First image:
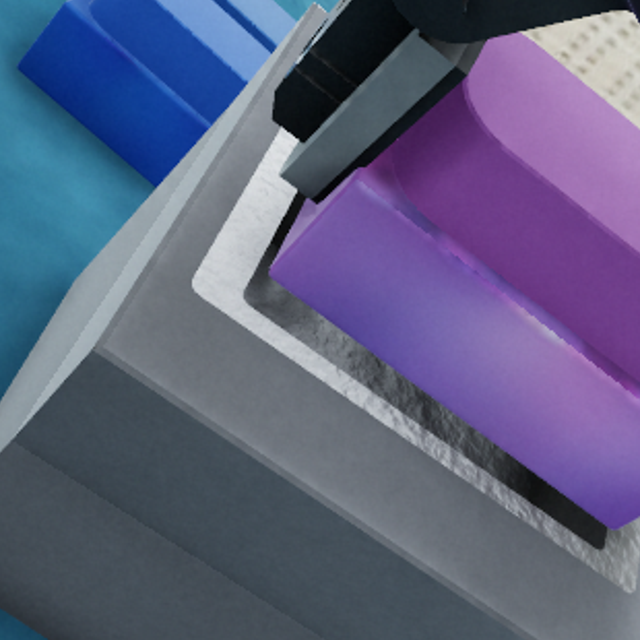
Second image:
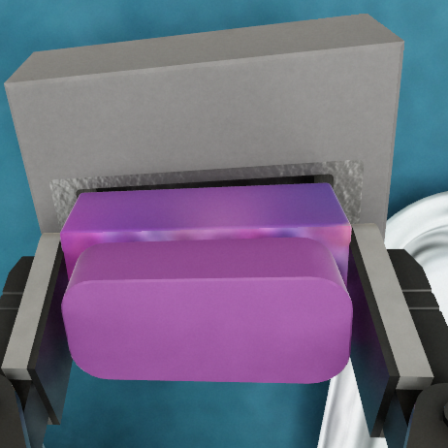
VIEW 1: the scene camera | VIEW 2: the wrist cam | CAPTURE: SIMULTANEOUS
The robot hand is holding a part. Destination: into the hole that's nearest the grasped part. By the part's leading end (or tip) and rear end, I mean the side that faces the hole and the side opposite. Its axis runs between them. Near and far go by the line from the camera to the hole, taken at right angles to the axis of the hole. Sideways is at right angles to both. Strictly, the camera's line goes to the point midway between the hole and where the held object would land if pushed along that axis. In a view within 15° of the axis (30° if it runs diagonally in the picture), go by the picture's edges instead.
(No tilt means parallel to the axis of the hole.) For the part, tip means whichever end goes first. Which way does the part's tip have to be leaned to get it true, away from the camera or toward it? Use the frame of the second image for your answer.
Toward
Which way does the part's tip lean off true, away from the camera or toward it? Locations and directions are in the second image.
Away
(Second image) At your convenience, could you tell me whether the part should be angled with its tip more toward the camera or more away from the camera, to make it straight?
Toward
